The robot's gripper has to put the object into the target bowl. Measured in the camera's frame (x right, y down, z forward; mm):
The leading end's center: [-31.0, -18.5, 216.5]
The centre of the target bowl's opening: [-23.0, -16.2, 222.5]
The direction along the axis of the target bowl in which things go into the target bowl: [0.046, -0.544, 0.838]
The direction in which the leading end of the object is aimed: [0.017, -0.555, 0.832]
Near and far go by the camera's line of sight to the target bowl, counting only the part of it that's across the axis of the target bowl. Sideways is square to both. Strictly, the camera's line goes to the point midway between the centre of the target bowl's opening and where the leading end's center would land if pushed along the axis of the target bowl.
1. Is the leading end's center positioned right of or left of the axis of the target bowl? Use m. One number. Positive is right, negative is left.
-0.009
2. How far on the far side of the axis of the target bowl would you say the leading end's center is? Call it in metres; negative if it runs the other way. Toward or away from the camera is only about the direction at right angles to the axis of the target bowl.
-0.002
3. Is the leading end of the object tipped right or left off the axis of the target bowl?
left
